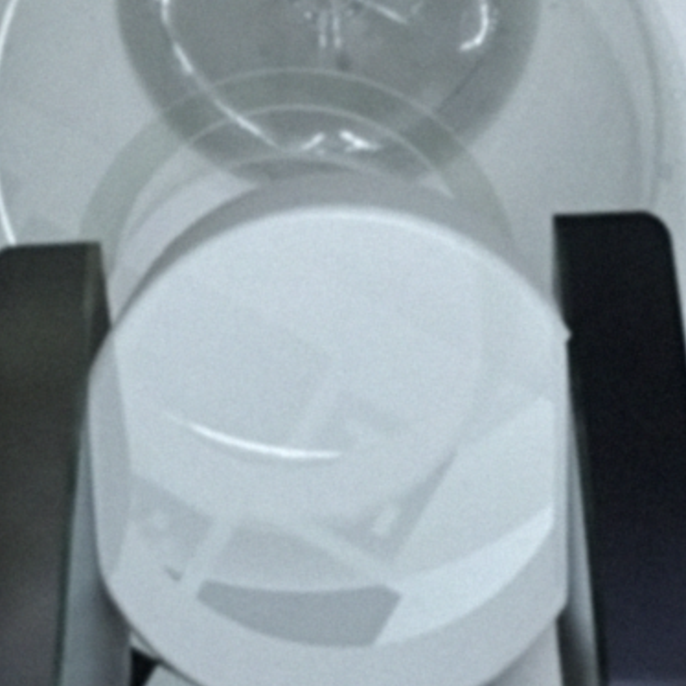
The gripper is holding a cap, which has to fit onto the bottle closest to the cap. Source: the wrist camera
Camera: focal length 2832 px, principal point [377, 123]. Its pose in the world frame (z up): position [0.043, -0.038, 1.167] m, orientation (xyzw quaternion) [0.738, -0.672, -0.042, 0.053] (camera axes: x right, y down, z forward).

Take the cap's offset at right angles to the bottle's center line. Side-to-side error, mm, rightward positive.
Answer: 4 mm

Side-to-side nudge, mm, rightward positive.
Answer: -4 mm

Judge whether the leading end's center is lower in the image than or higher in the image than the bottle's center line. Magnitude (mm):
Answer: lower, 1 mm

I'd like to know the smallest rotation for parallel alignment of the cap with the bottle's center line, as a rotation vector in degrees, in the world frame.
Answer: [1, -3, 0]

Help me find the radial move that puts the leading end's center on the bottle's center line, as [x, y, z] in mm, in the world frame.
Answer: [0.3, 3.6, 0.0]

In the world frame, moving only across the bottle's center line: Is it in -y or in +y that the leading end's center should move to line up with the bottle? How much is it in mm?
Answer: +y, 4 mm

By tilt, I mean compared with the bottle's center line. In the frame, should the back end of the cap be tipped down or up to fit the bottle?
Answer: down

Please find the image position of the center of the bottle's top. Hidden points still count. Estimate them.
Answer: [295, 297]

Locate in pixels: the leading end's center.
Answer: [342, 411]

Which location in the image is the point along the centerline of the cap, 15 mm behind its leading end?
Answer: [339, 460]

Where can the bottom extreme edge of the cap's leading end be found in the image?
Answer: [342, 647]

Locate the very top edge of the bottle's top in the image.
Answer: [294, 70]

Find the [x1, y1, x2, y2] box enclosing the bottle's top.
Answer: [68, 72, 521, 517]

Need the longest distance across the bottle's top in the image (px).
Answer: 455 px

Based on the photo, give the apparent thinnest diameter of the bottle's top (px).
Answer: 443 px

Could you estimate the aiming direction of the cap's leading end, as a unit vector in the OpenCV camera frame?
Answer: [0.00, -0.08, 1.00]

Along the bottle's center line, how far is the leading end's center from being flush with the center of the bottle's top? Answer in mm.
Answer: Hard to tell when looking along the axis: probably 18 to 40 mm. A side view would settle it.

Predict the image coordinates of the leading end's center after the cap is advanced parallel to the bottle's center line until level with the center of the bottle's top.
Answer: [343, 305]

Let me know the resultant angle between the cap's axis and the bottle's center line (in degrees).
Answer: 3 degrees

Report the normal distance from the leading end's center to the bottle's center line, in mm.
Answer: 4 mm
